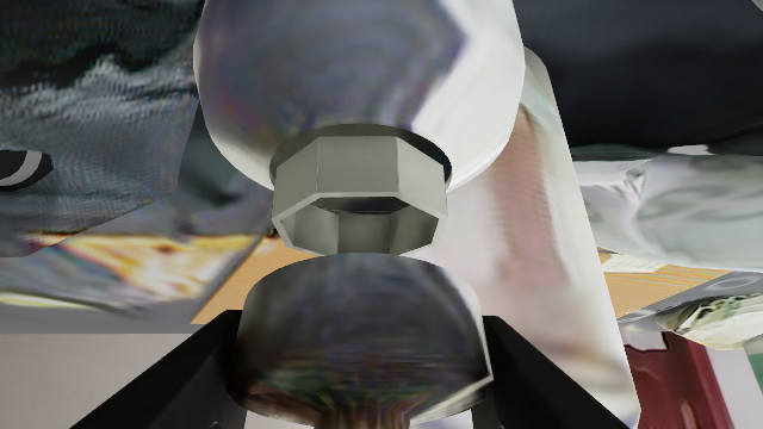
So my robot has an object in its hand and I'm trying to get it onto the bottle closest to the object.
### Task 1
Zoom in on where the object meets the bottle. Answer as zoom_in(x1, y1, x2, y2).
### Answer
zoom_in(160, 59, 530, 429)
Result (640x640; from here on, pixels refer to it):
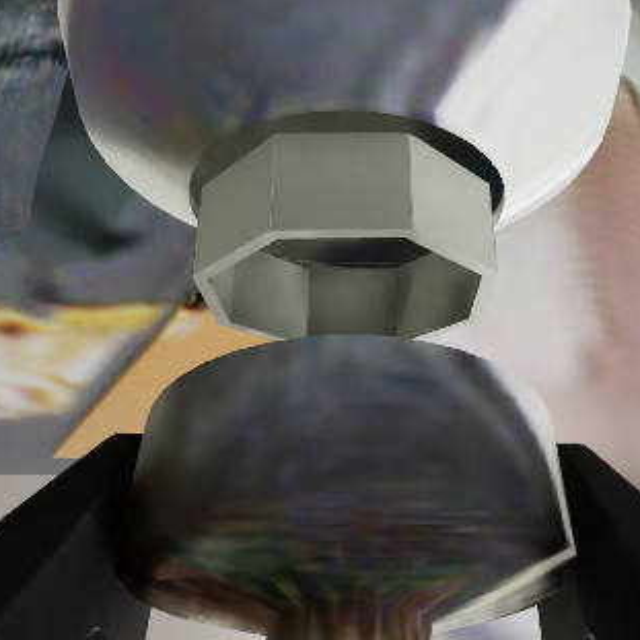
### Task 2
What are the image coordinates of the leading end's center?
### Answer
(351, 440)
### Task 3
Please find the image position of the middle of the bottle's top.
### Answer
(347, 301)
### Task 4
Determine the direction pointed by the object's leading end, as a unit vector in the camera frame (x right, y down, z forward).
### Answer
[-0.02, -0.76, 0.65]
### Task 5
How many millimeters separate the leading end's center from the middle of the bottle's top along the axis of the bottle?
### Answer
14 mm
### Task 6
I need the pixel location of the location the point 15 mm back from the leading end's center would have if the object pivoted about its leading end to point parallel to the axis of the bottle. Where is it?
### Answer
(349, 618)
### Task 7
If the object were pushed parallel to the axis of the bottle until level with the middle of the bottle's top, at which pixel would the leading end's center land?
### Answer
(352, 301)
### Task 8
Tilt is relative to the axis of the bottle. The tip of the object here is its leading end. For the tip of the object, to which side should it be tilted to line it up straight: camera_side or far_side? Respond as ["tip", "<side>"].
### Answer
["tip", "camera_side"]
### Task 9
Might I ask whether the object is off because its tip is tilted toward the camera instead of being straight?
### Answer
No
